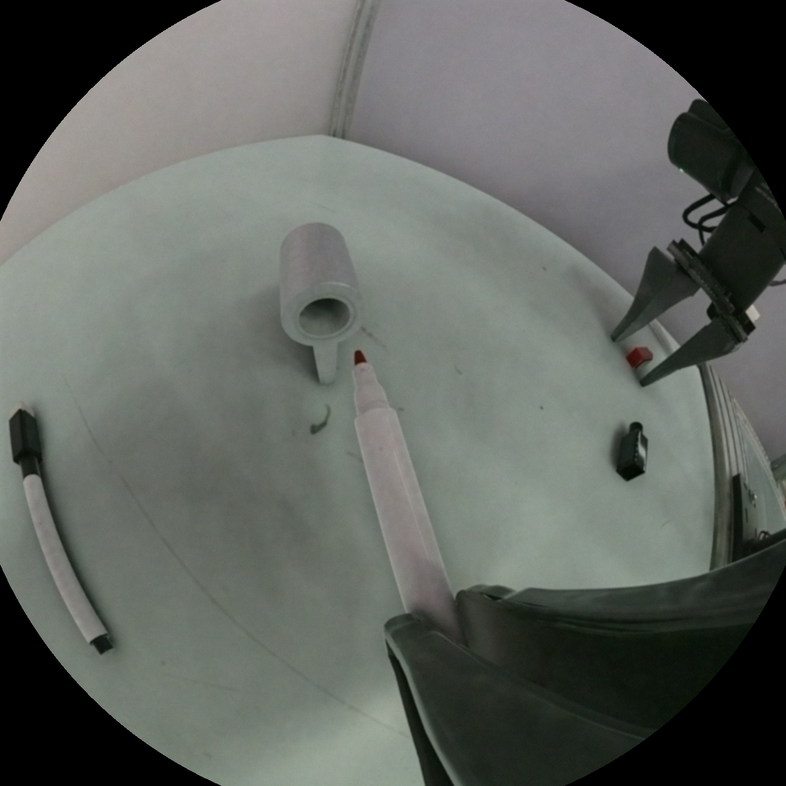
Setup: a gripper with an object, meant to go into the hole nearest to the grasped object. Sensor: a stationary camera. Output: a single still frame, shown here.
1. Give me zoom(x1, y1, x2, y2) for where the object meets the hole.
zoom(170, 230, 440, 500)
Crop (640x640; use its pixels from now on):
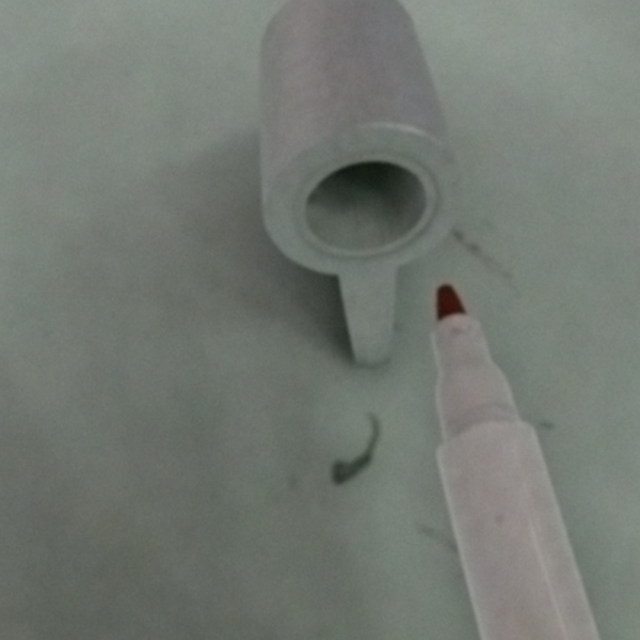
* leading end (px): [444, 287]
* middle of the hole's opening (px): [366, 208]
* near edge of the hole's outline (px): [354, 163]
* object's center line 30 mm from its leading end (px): [519, 567]
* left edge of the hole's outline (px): [306, 223]
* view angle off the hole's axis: 44 degrees
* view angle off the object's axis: 53 degrees
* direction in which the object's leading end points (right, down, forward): [-0.27, -0.84, 0.47]
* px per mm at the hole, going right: 8.5
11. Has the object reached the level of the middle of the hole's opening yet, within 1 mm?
no
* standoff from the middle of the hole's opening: 15.1 mm
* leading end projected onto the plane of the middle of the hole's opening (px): [418, 189]
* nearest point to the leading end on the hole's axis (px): [386, 308]
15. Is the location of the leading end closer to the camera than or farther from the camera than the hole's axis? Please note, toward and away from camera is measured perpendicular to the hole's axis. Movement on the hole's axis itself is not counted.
closer
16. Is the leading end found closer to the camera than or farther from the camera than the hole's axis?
closer
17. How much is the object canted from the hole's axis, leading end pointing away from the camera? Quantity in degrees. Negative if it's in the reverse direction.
0
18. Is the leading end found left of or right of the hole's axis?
right
